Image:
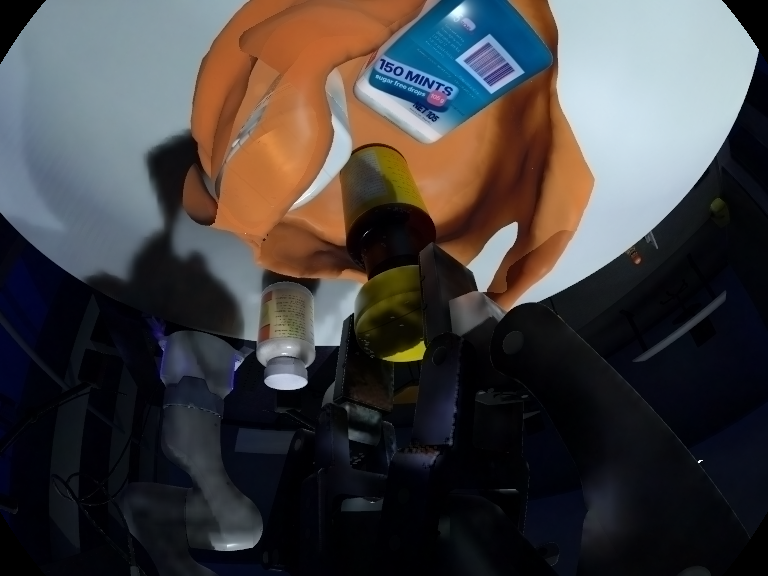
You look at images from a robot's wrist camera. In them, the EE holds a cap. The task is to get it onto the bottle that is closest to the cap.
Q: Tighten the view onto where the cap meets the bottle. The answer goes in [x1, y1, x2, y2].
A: [240, 150, 560, 470]
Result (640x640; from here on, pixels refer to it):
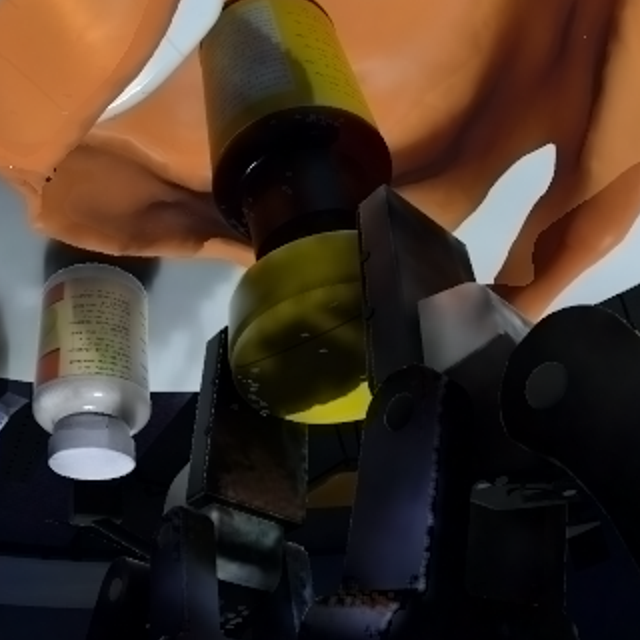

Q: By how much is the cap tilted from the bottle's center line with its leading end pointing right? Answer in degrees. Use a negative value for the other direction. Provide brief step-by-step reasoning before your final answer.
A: Leading end at (334, 306)
10 mm back along its center line: (343, 349)
If it were straight, that would be at (346, 351)
The difference has a component of 2.4 px left
At about 5.6 px/mm, that's 2.4 / 5.6 = 0.4 mm
Its rear end leans asin(0.4 / 10) = 2° that way, so its leading end points right
=> 2

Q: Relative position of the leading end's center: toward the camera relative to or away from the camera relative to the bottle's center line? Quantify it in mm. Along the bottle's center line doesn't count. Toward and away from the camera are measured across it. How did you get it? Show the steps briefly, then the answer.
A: Leading end at (334, 306), bottle at (322, 255)
Gap along the axis ≈ 30.0 mm
Pushed straight on, it lands at (306, 195)
Its miss has a component of 62.5 px toward the camera
Scale that way ≈ 2.85 px/mm
Offset = 62.5 / 2.85 = 21.9 mm
=> toward, 21.9 mm
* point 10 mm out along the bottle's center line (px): (330, 287)
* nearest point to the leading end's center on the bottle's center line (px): (348, 360)
